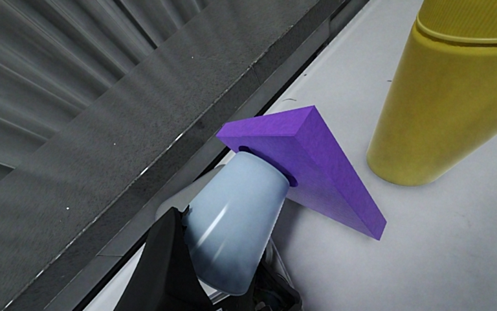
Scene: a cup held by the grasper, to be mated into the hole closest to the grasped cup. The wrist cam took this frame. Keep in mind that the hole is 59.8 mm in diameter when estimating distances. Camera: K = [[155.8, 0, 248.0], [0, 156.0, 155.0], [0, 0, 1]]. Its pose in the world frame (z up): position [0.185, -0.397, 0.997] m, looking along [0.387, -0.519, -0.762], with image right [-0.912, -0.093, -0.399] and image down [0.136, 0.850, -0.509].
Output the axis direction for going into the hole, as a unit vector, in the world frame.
[-0.53, -0.85, 0.00]

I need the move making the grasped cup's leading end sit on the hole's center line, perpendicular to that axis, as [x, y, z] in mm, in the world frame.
[-4.0, 2.5, 5.1]

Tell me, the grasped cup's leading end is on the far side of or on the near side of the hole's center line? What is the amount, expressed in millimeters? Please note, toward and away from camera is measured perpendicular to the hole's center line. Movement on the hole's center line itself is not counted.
Can't tell exactly from this view: probably between 3.0 mm to the near side and 12.0 mm to the far side. A closer look or another angle would help.
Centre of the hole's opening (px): [266, 167]
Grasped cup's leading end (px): [263, 168]
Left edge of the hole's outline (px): [238, 148]
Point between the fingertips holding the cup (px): [208, 229]
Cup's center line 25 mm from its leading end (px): [247, 192]
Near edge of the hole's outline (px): [272, 158]
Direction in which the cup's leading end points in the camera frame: [0.56, -0.79, 0.25]
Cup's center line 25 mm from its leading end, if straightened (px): [247, 192]
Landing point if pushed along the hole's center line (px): [263, 167]
